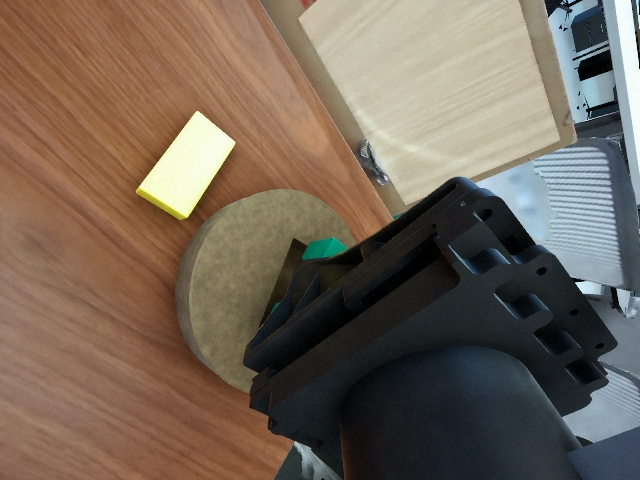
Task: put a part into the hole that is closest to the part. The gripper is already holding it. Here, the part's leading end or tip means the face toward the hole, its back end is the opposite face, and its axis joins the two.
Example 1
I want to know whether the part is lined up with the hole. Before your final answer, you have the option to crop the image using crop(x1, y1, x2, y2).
crop(190, 190, 400, 400)
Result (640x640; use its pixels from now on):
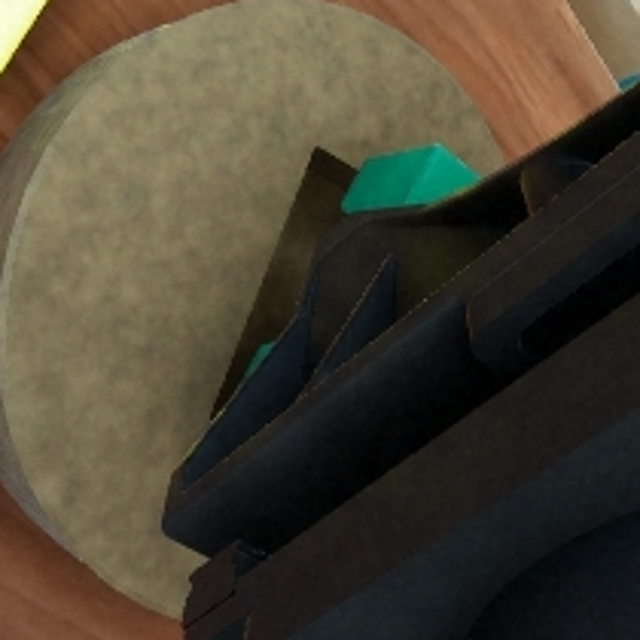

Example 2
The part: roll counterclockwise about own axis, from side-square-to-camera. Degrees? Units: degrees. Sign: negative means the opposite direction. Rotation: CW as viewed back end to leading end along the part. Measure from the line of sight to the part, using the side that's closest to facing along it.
-25

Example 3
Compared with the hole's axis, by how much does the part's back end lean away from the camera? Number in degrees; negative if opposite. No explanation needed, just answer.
-8

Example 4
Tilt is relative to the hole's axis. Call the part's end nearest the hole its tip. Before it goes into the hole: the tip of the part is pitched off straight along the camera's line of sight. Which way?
Away from the lens

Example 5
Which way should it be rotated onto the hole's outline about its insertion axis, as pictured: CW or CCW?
CCW

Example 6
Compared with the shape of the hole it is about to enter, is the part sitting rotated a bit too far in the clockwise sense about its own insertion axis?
Yes

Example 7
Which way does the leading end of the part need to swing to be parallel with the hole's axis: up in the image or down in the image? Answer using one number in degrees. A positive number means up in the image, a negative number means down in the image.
1

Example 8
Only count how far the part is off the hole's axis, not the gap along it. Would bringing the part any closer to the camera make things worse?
No

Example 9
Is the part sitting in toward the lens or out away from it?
out
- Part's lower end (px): x=351, y=307
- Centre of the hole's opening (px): x=320, y=301
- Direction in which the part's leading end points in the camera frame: [-0.52, 0.10, 0.85]
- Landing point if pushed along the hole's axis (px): x=332, y=305
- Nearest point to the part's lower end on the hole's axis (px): x=339, y=304
